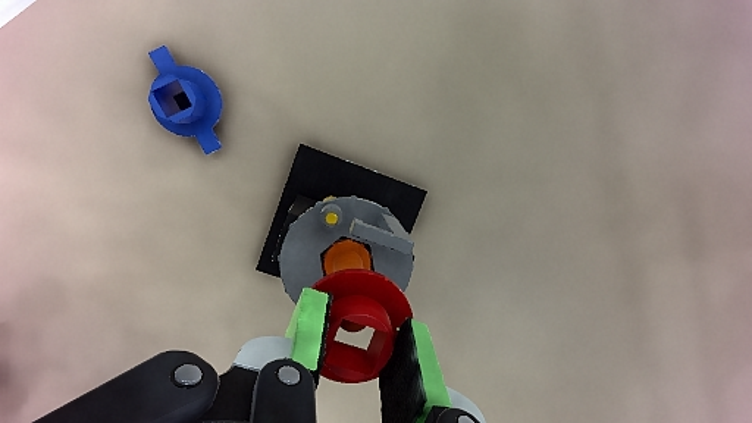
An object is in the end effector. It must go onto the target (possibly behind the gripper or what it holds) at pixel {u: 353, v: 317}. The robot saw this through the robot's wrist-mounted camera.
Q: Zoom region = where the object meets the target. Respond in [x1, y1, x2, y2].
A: [240, 210, 430, 400]
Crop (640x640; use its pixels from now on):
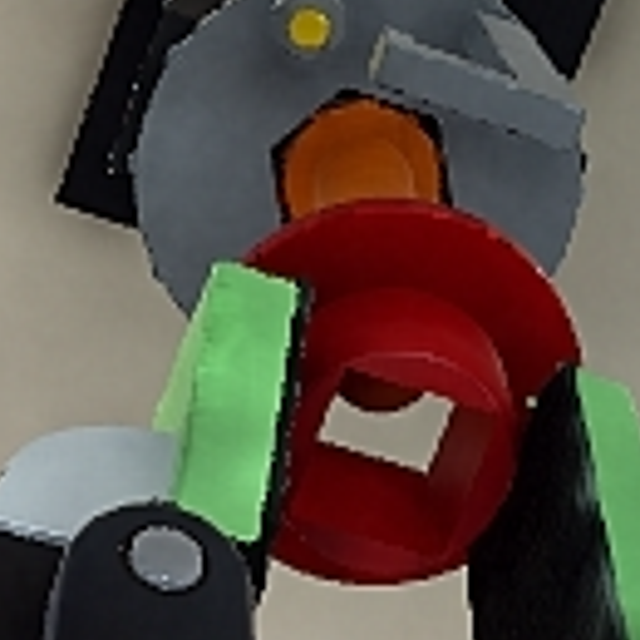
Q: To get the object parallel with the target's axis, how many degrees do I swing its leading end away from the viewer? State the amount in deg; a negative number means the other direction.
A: 0
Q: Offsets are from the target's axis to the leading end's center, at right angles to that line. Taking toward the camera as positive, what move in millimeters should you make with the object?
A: 2.1 mm
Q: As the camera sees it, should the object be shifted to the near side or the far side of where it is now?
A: the near side
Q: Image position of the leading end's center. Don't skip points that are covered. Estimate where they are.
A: (384, 384)
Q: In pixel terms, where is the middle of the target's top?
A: (384, 363)
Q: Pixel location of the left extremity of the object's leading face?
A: (187, 412)
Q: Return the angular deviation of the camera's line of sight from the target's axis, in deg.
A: 26°
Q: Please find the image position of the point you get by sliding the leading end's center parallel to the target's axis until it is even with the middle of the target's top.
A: (384, 383)
